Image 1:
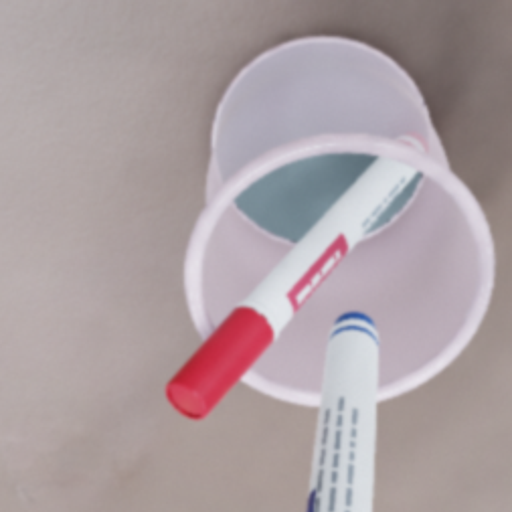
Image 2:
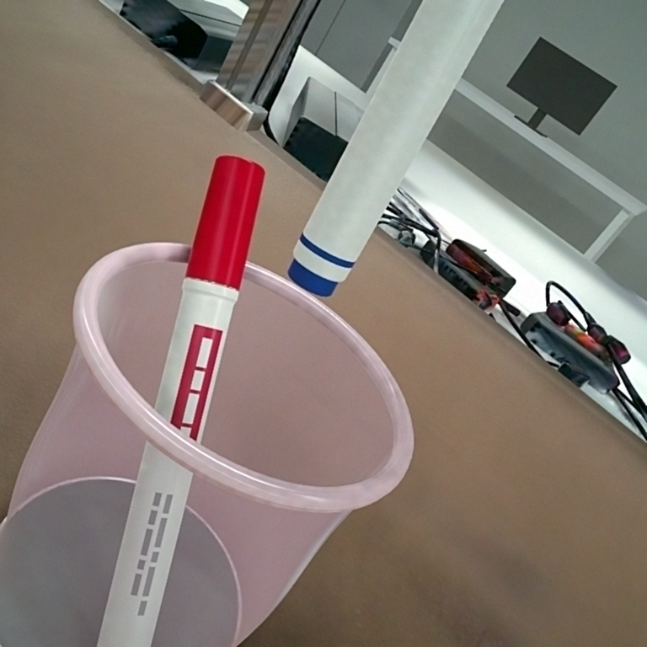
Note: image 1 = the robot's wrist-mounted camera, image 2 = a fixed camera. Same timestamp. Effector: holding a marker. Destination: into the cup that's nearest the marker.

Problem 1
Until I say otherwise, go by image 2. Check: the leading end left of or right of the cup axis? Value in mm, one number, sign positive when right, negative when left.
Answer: 1
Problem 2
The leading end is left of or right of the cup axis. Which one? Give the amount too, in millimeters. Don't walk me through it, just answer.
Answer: Right, 1 mm
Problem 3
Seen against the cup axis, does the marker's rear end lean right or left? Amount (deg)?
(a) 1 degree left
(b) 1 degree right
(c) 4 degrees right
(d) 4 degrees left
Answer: d
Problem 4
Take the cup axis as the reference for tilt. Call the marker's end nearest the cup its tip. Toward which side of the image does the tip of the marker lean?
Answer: Right
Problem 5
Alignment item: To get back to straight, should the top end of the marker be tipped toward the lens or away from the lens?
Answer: The top end should be tipped 8° toward the lens.
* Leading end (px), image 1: (354, 328)
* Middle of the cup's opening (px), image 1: (342, 287)
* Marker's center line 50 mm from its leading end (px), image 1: (344, 453)
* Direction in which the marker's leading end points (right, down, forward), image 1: [0.05, -0.63, 0.77]
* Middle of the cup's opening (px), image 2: (263, 350)
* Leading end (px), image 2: (308, 284)
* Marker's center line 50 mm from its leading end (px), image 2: (422, 75)
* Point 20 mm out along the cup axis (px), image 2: (304, 287)
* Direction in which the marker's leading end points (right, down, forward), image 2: [-0.47, 0.83, 0.31]
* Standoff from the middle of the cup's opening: 22 mm
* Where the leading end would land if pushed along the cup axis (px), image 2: (264, 354)
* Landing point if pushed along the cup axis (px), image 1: (347, 287)
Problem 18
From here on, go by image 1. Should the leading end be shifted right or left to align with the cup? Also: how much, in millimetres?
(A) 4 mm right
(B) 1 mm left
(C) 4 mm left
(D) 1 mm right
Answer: B
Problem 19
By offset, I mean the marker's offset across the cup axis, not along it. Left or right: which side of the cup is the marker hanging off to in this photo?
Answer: right
